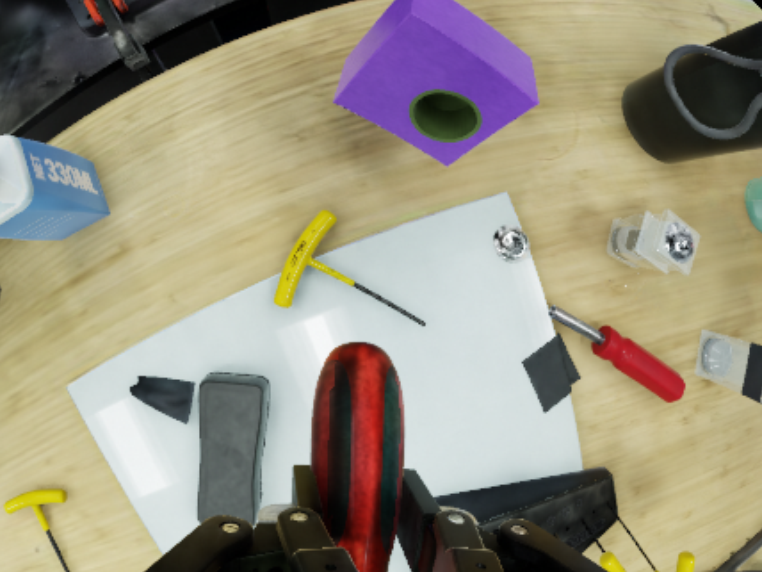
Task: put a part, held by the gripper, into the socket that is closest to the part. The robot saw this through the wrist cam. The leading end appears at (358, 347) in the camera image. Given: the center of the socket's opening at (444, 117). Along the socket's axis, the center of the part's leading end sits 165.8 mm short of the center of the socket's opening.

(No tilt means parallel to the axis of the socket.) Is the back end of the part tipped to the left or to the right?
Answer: right

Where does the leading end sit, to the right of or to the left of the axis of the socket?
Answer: left

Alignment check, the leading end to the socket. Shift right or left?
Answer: right

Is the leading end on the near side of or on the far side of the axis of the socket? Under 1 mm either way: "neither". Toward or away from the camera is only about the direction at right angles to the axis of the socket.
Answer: near side

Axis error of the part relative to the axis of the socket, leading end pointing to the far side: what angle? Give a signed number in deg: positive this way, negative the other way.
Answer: +0.7
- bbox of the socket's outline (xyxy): [413, 93, 476, 139]
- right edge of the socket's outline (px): (476, 123)
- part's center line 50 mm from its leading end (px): (356, 479)
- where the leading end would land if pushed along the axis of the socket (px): (403, 86)
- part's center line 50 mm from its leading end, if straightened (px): (332, 476)
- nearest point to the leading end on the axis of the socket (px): (416, 376)
